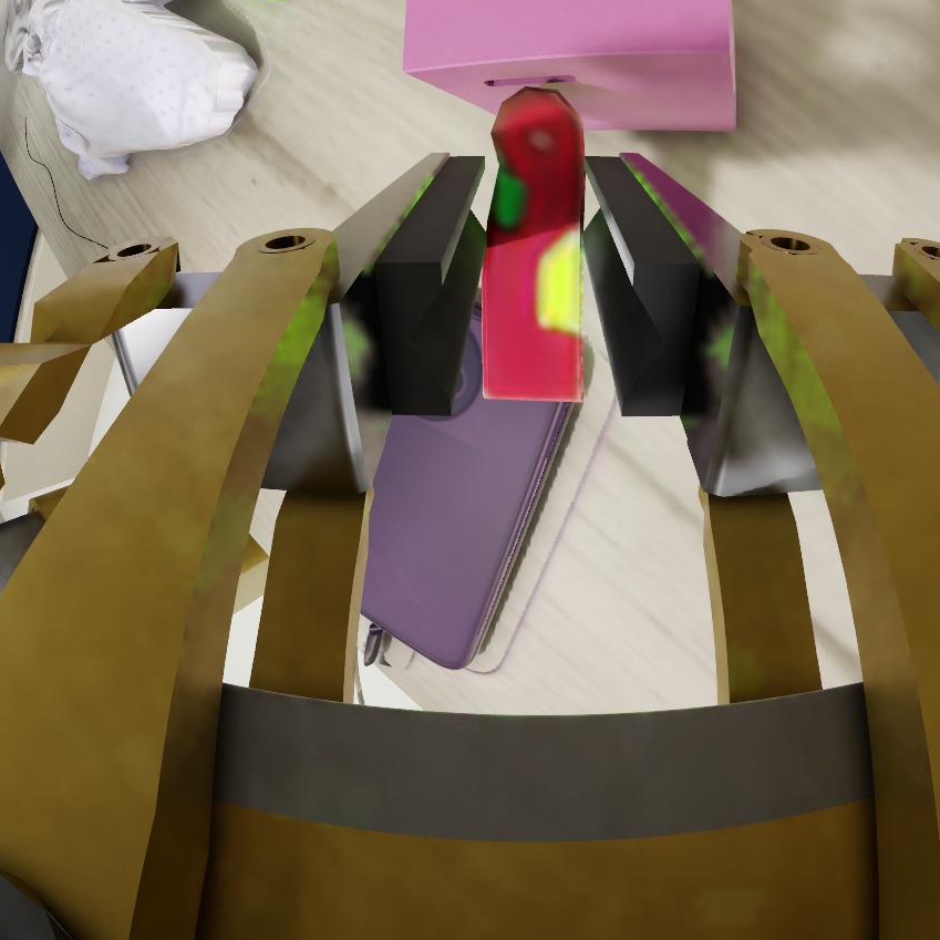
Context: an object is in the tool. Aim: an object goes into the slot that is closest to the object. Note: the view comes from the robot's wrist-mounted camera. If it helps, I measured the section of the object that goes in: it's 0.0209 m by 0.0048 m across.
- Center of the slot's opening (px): [529, 80]
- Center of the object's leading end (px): [538, 87]
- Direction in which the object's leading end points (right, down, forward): [0.00, -0.96, -0.27]
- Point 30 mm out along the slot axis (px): [526, 212]
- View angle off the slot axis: 75°
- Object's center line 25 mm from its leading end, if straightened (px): [535, 200]
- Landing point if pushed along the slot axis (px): [538, 76]
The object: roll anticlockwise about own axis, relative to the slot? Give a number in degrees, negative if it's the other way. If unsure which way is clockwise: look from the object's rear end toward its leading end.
-18
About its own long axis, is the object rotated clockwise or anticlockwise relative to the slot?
Clockwise
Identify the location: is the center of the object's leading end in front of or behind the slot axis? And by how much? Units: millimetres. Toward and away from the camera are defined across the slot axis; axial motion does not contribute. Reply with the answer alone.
4.2 mm in front
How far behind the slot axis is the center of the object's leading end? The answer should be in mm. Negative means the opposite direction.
-4.2
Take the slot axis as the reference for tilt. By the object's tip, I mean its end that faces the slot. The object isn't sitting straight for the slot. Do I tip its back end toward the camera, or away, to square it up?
Toward
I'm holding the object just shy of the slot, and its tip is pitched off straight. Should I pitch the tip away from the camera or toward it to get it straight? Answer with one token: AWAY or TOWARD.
AWAY
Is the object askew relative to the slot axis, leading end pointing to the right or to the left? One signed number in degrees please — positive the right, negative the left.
-1
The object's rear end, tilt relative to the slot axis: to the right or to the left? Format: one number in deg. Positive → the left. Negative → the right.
-1
